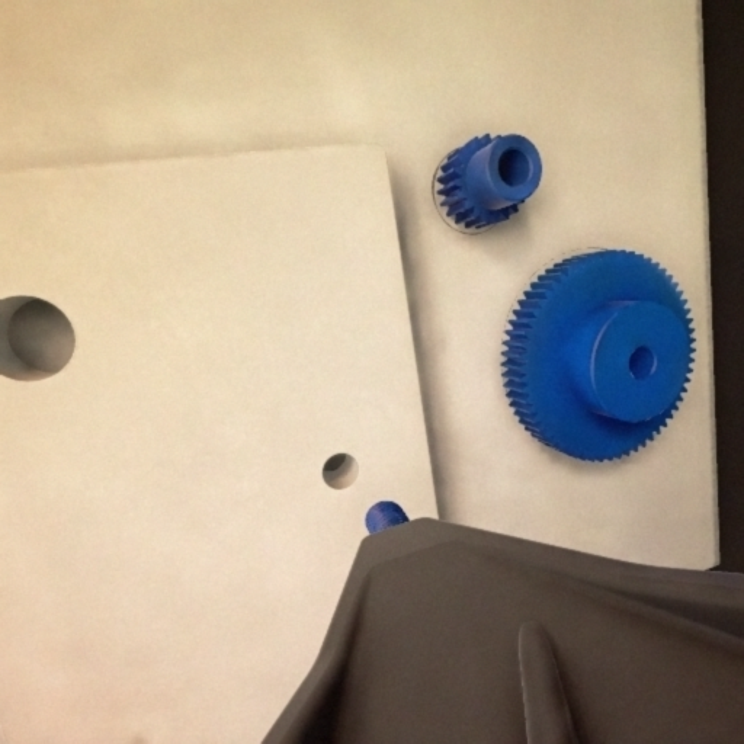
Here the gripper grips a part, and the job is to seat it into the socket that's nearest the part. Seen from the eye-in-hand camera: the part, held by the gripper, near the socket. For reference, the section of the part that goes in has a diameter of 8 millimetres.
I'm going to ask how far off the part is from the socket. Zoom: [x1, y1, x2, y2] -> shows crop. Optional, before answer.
[290, 420, 440, 570]
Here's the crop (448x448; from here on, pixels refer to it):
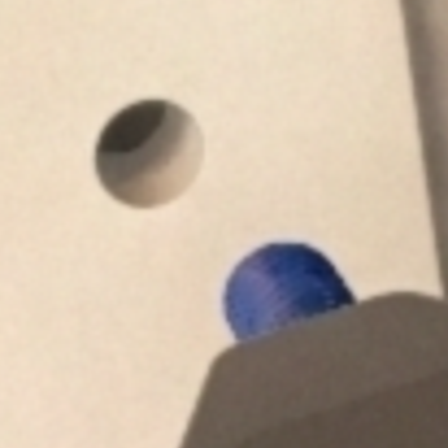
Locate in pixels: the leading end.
x=280, y=293
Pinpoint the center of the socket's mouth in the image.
x=151, y=154
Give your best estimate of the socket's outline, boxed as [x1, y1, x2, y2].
[96, 101, 204, 207]
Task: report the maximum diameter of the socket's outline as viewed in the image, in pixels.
113 px
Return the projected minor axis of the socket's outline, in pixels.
101 px
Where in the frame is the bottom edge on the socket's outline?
x=151, y=207
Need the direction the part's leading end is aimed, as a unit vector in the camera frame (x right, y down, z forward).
[-0.24, -0.15, 0.96]
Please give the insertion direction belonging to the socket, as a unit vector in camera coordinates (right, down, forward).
[-0.28, -0.13, 0.95]
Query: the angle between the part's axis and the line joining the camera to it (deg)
30 deg
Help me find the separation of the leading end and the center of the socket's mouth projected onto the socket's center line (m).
0.0220 m
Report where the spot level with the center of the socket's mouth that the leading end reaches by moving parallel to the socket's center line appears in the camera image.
x=198, y=181
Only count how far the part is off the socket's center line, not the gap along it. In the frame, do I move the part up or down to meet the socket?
up
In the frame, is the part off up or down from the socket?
down
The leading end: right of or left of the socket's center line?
Right
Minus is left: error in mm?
4.0 mm
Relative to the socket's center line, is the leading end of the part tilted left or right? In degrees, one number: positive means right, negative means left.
3
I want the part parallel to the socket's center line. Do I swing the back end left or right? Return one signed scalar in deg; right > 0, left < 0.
3
